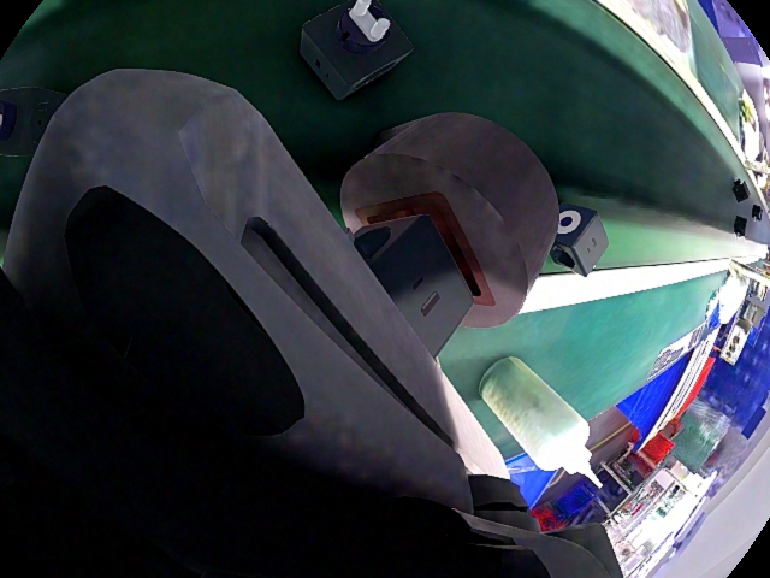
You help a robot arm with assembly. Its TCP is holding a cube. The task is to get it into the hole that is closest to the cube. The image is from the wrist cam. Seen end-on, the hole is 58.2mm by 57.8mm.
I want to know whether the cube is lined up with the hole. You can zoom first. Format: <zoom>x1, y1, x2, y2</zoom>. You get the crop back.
<zoom>300, 140, 490, 330</zoom>
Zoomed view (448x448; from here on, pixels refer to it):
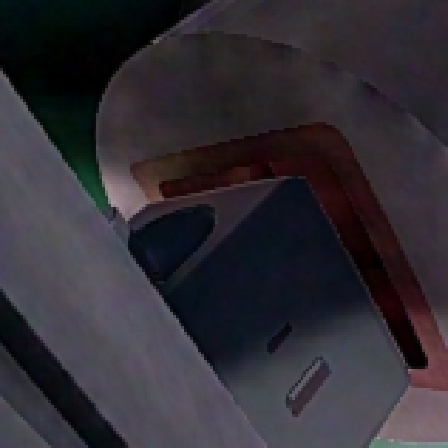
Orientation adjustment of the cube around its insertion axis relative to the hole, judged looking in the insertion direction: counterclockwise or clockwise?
clockwise
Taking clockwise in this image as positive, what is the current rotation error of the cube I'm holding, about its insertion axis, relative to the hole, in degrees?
-2°
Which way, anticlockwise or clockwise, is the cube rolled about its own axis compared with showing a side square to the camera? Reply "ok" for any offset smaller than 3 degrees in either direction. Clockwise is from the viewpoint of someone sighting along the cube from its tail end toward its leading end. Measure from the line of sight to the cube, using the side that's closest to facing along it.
Clockwise
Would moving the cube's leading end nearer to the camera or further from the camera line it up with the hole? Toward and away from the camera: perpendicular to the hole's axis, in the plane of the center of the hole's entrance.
Nearer
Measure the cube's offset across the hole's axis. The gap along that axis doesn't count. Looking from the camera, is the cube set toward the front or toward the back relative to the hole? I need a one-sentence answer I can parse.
It is set toward the back.
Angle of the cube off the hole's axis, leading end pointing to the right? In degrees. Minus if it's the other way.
1
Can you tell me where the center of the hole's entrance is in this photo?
[289, 271]
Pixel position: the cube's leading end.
[280, 282]
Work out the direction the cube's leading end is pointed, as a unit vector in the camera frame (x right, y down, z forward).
[0.61, -0.67, 0.41]
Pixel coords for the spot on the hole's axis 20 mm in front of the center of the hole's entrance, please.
[239, 328]
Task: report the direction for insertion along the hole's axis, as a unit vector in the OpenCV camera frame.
[0.61, -0.69, 0.40]
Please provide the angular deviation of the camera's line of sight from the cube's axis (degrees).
57 degrees
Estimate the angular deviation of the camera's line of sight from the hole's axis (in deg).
57 degrees
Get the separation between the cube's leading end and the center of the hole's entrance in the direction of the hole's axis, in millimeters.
2.4 mm
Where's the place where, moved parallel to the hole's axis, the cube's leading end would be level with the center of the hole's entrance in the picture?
[286, 275]
